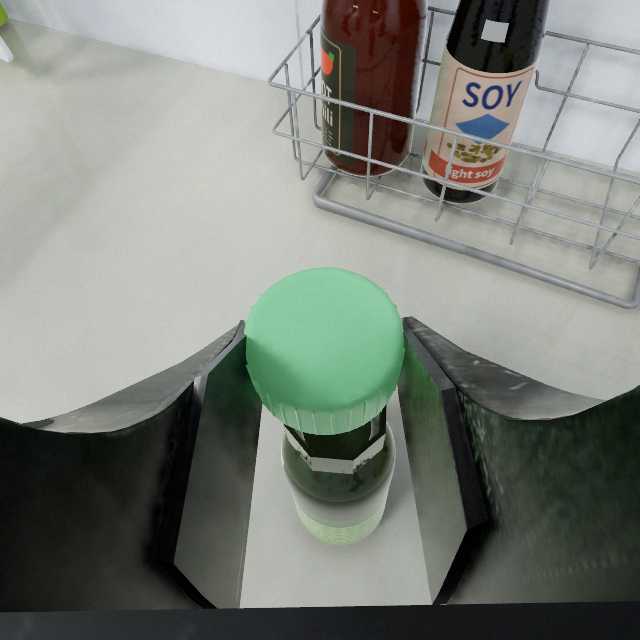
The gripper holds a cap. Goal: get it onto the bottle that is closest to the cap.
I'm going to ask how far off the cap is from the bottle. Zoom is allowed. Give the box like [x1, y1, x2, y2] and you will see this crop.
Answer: [210, 290, 440, 520]
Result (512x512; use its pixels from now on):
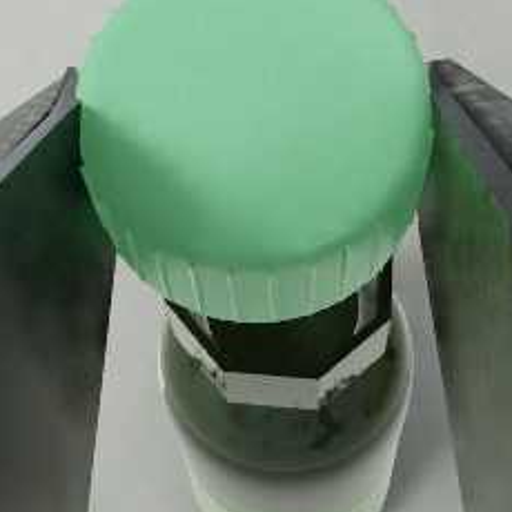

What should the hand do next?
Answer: Move the cap 0.2 cm right and 0.2 cm toward the camera. Then guide it straight on.

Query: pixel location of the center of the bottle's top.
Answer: (280, 264)

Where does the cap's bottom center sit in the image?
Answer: (256, 165)

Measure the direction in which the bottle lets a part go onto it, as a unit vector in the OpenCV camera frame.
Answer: [0.04, 0.51, 0.86]

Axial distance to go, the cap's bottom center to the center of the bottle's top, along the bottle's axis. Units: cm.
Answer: 2.5 cm

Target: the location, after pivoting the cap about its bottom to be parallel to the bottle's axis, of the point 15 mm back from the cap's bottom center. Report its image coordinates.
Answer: (251, 100)
